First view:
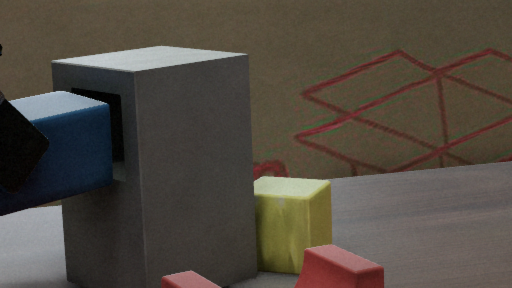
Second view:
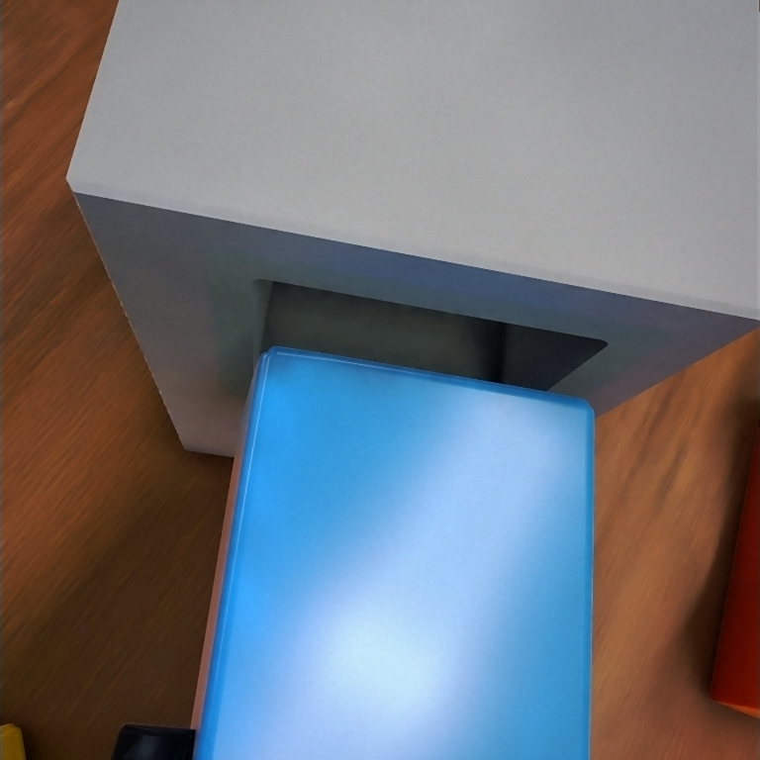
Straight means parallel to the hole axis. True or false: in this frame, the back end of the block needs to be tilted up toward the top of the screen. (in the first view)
True
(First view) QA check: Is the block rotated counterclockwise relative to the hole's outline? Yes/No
No
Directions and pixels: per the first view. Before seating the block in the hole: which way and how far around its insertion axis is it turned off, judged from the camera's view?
clockwise 5°
